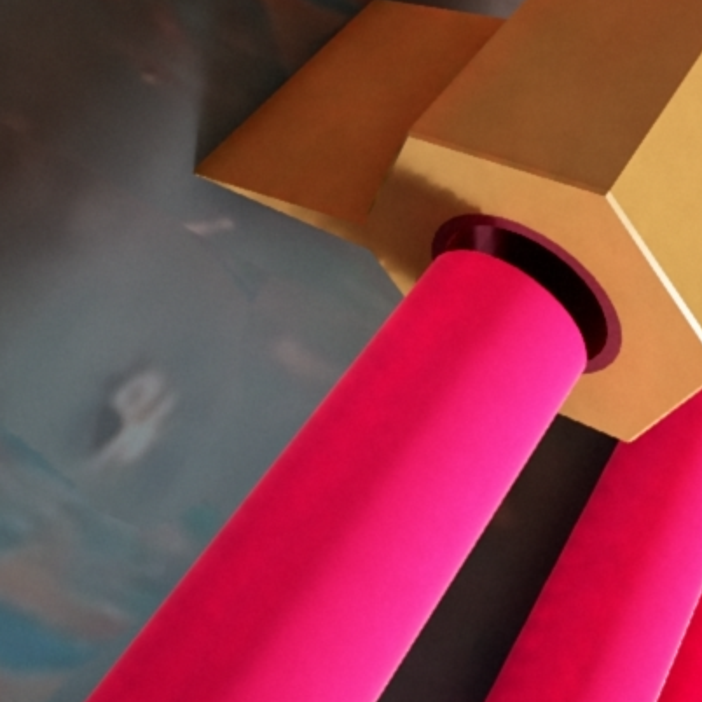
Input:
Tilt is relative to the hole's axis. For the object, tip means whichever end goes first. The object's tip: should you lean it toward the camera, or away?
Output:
away
